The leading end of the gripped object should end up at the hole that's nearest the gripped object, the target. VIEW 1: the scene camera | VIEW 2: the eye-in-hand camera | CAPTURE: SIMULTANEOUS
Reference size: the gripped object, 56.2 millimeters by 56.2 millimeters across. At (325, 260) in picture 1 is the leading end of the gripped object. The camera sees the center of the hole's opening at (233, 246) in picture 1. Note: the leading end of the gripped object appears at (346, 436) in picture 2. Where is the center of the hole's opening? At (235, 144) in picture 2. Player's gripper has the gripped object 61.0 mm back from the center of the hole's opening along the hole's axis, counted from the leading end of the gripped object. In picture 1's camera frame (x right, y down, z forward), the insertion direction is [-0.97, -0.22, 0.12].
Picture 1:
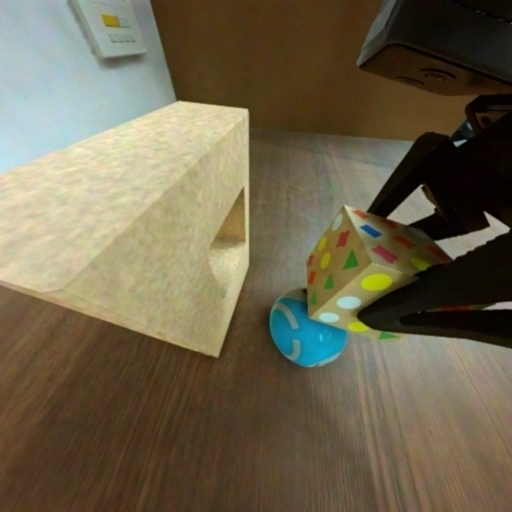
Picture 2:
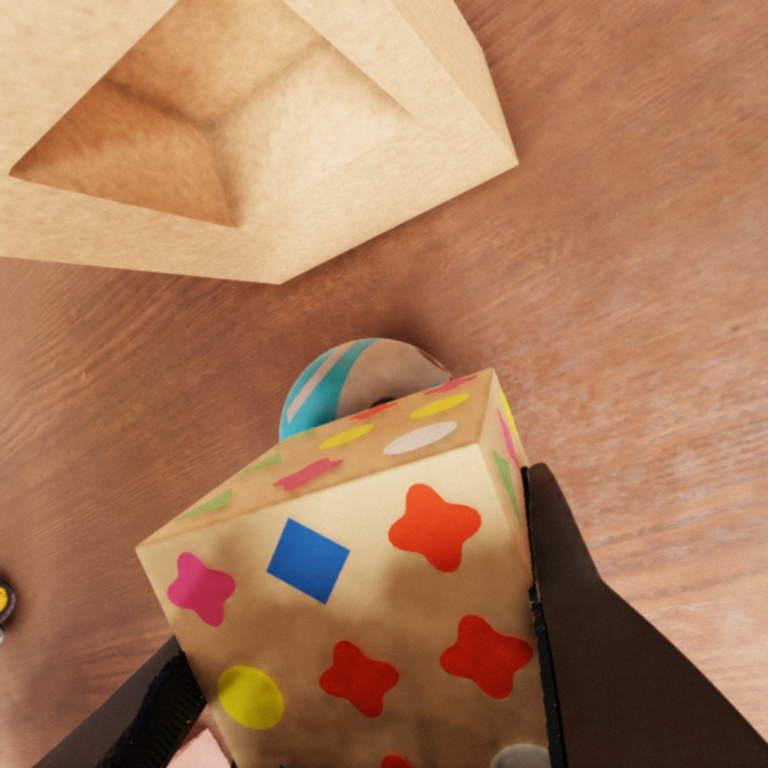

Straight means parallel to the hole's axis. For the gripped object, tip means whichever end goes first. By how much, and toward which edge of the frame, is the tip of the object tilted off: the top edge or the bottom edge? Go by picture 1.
5° toward the top edge
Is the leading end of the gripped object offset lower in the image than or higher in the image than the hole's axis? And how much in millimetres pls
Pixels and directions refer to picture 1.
4 mm higher
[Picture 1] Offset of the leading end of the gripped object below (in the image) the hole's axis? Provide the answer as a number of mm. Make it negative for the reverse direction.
-4
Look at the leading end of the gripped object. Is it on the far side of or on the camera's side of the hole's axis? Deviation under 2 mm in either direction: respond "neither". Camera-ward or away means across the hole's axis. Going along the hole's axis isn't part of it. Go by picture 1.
Far side
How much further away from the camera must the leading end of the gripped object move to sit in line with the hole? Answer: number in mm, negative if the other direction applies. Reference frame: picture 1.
-3
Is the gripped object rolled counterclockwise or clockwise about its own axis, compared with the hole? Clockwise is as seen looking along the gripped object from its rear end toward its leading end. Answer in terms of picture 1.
Clockwise
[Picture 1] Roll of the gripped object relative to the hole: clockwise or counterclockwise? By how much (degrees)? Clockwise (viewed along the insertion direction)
11° clockwise
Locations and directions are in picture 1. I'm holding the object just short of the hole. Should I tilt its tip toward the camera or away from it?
Away from the camera.
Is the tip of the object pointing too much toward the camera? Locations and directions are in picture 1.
Yes
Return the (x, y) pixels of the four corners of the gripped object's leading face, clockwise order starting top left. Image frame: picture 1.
(342, 203), (369, 261), (307, 318), (305, 260)
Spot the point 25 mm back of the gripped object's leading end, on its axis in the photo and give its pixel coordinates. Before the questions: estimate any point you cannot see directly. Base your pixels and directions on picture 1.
(361, 272)
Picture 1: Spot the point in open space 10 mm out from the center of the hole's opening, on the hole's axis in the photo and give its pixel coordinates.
(247, 249)
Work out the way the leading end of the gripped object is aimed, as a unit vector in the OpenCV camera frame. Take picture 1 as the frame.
[-0.95, -0.30, -0.01]
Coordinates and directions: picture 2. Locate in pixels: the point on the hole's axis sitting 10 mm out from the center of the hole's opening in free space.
(249, 192)
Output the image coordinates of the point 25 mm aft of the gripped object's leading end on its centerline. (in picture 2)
(394, 554)
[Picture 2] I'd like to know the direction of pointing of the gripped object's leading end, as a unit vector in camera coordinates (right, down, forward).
[-0.36, -0.93, -0.10]
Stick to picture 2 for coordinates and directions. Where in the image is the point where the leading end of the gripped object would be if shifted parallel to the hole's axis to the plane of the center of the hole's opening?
(253, 132)
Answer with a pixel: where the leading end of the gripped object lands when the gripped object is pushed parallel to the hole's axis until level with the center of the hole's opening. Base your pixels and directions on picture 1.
(235, 241)
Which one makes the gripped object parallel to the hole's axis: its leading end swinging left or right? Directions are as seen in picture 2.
Right
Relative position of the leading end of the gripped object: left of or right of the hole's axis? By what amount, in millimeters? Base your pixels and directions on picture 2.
4 mm right
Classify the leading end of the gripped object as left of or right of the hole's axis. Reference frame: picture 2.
Right
